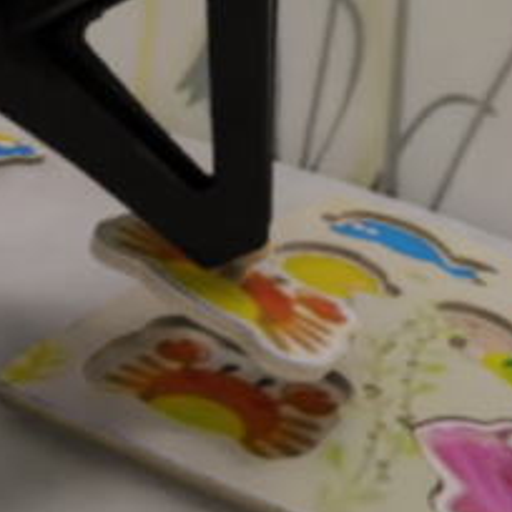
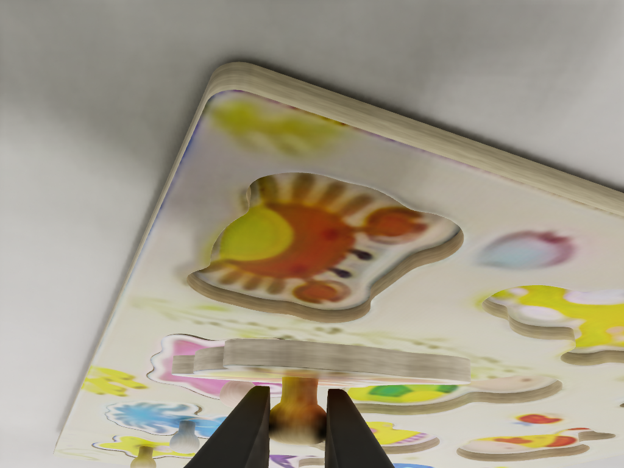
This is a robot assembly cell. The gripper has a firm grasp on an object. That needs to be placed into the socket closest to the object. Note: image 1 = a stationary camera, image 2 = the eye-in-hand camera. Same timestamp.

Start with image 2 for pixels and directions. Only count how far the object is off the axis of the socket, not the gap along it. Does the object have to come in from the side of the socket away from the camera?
No
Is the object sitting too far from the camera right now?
No
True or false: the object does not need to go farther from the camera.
False
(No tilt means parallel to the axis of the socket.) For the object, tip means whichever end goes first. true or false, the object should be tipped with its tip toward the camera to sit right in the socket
false
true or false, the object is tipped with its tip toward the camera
true
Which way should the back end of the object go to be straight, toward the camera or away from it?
Toward the camera, by 15°.
